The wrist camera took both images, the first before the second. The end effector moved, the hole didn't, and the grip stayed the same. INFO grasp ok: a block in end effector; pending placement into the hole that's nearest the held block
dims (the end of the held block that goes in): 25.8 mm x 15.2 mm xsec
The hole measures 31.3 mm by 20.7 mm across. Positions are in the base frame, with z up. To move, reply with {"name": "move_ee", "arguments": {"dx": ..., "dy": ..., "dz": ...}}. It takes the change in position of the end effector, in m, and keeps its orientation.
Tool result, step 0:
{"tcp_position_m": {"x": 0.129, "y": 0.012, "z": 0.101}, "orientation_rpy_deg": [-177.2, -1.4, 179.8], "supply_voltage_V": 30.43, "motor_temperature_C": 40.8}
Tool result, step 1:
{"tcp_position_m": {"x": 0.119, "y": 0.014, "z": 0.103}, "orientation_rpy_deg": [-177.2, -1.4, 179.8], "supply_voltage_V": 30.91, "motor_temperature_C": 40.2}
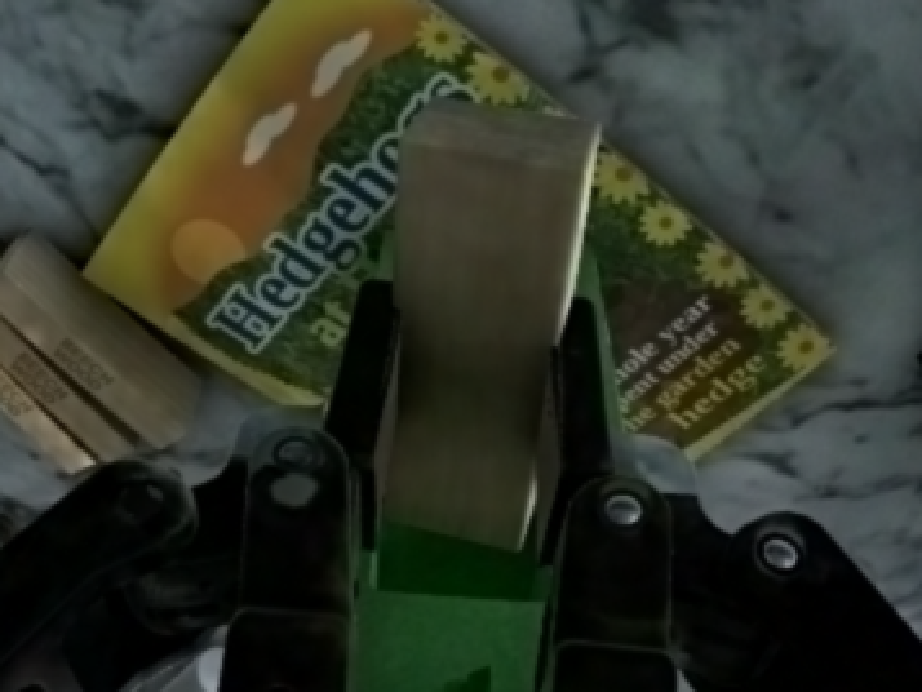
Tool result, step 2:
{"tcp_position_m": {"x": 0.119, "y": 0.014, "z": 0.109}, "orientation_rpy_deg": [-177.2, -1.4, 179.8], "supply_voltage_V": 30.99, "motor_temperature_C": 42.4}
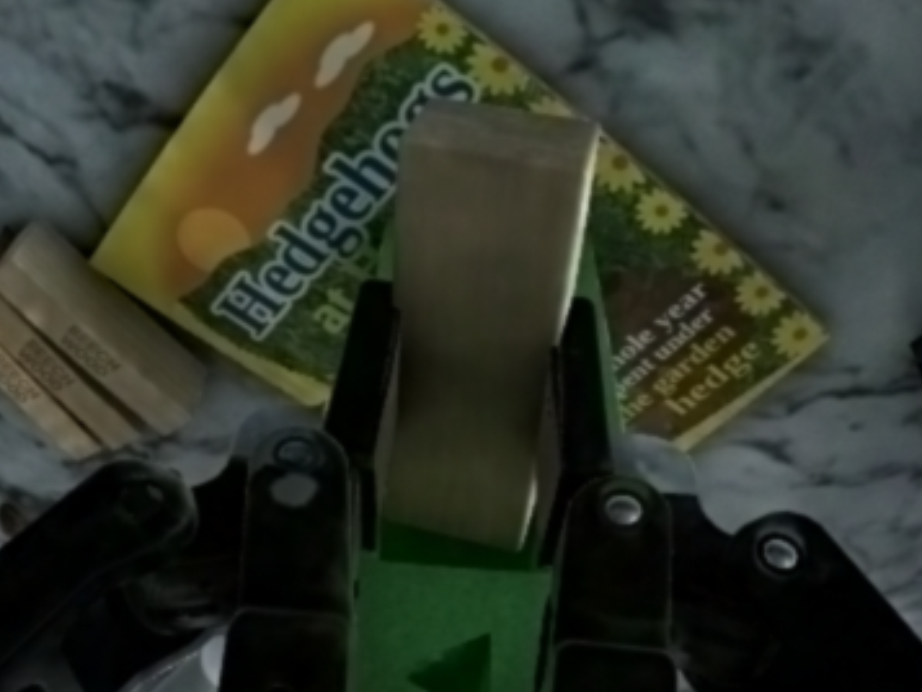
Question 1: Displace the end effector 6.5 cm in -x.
{"name": "move_ee", "arguments": {"dx": -0.065, "dy": 0.000, "dz": 0.000}}
